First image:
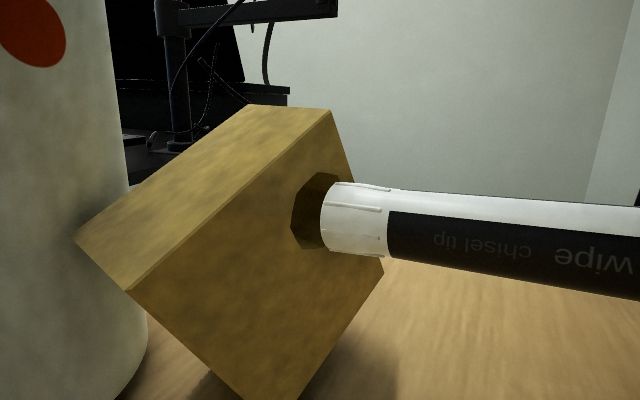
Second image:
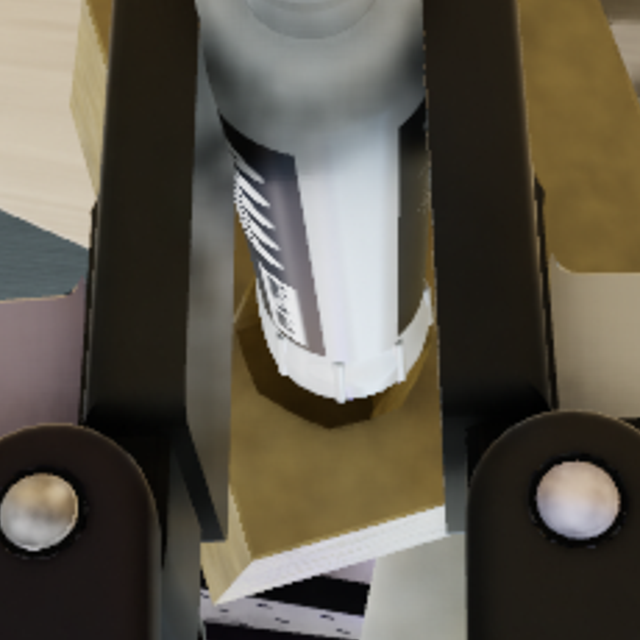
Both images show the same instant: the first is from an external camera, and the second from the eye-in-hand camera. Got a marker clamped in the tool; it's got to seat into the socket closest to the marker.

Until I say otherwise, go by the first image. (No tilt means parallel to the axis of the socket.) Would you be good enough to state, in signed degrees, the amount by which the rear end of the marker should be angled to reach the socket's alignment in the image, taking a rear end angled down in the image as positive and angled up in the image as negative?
+9.1°
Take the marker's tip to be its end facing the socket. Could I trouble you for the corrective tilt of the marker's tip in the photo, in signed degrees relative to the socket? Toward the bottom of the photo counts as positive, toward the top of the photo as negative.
-9.1°
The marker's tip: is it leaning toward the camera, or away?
toward
